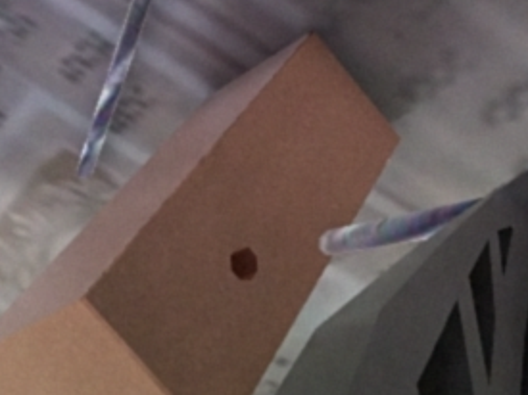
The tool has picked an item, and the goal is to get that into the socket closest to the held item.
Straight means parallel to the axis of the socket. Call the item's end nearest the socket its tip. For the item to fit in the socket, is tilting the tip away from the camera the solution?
No
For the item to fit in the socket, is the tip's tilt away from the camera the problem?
Yes
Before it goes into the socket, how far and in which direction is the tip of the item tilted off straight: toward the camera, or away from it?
18° away from the camera
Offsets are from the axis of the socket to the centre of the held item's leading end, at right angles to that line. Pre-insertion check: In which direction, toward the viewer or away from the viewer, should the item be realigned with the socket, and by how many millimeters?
Toward the viewer, 2.8 mm
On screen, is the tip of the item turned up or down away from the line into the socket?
up
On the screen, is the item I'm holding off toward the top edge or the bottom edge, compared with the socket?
bottom
